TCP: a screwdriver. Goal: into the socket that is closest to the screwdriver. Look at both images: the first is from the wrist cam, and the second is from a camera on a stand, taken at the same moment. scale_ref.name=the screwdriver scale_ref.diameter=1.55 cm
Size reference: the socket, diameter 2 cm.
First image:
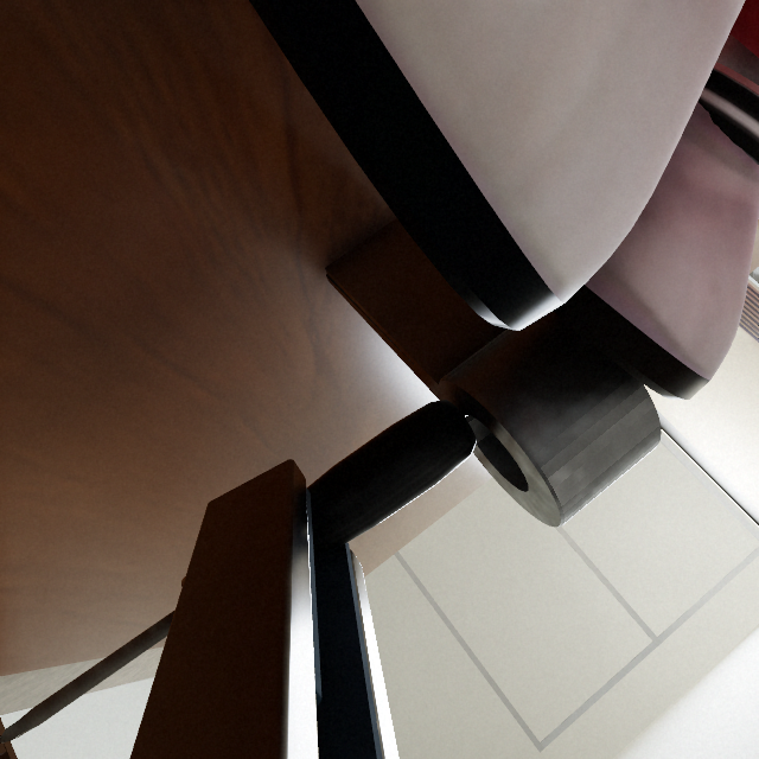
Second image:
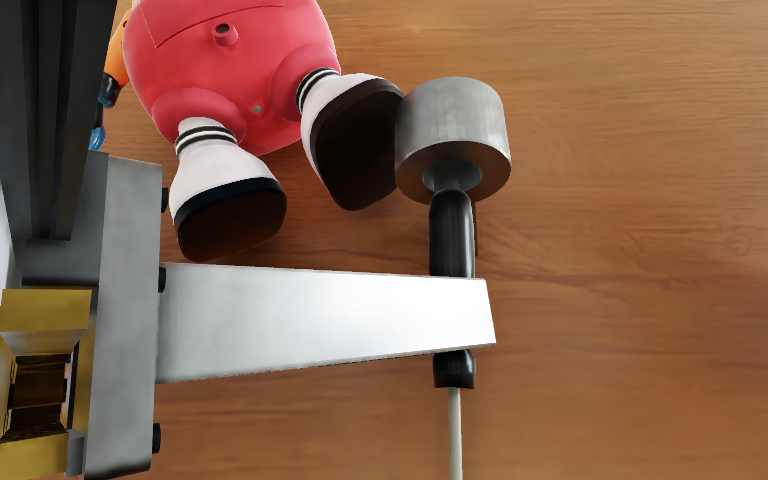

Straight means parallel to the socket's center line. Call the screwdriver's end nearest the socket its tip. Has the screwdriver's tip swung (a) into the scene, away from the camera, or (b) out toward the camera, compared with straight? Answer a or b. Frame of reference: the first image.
a
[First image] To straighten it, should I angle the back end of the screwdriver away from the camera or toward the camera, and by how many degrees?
Away from the camera, 2 degrees
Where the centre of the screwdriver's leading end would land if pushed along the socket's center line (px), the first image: (465, 418)
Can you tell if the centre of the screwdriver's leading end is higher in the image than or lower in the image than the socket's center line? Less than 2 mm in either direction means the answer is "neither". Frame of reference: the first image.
Higher
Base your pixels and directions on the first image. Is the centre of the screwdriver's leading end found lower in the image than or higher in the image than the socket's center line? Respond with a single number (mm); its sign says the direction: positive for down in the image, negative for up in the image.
-10
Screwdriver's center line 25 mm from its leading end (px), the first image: (369, 485)
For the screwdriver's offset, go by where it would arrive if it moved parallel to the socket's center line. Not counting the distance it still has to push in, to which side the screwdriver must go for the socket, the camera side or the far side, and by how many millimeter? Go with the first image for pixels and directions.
To the camera side, 2 mm.
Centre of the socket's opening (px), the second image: (452, 177)
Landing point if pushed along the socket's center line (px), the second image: (449, 193)
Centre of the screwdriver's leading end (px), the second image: (449, 193)
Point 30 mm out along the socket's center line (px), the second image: (458, 259)
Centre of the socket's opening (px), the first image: (495, 453)
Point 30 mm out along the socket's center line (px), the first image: (382, 542)
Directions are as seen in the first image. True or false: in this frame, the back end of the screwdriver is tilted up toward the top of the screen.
True
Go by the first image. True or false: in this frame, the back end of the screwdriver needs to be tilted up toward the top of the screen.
False
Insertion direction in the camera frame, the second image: [0.01, -0.90, 0.44]
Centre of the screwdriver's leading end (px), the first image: (464, 419)
